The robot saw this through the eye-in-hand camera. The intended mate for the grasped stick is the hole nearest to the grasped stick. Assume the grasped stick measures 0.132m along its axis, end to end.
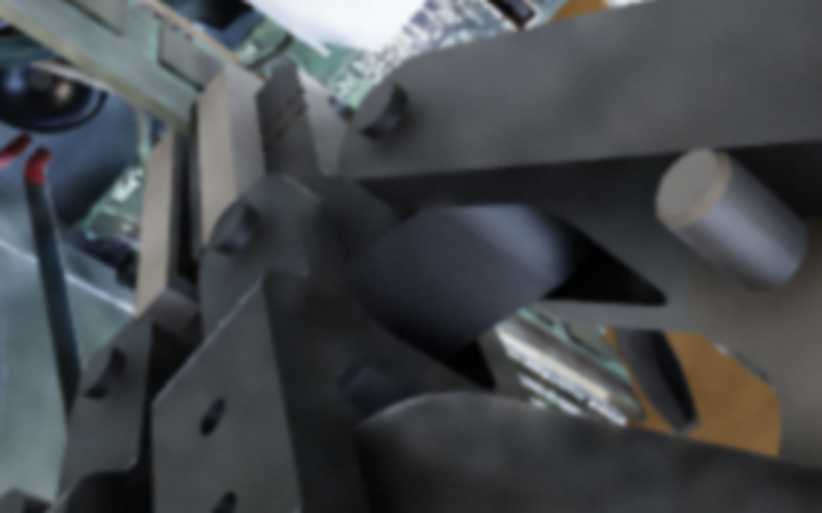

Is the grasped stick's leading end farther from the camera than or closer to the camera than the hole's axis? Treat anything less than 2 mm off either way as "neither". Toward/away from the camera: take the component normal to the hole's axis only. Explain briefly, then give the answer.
Leading end at [616, 360], hole at [648, 353]
Gap along the axis ≈ 2.6 mm
Pushed straight in, it lands at [626, 367]
Its miss has a component of 10.3 px farther from the camera
Scale that way ≈ 4.01 px/mm
Offset = 10.3 / 4.01 = 2.6 mm
Final answer: farther
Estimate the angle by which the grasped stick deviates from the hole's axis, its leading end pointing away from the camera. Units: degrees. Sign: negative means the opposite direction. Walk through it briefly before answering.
If it were straight, the grasped stick would be seen about 50° from end-on
It's seen about 52° from end-on
Its rear end leans 52 - 50 = 2° farther from the camera, so its leading end points closer to the camera
Final answer: -2
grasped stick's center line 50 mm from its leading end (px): [378, 202]
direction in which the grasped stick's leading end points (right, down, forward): [0.65, 0.49, 0.57]
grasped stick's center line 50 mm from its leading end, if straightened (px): [382, 205]
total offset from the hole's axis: 4.6 mm
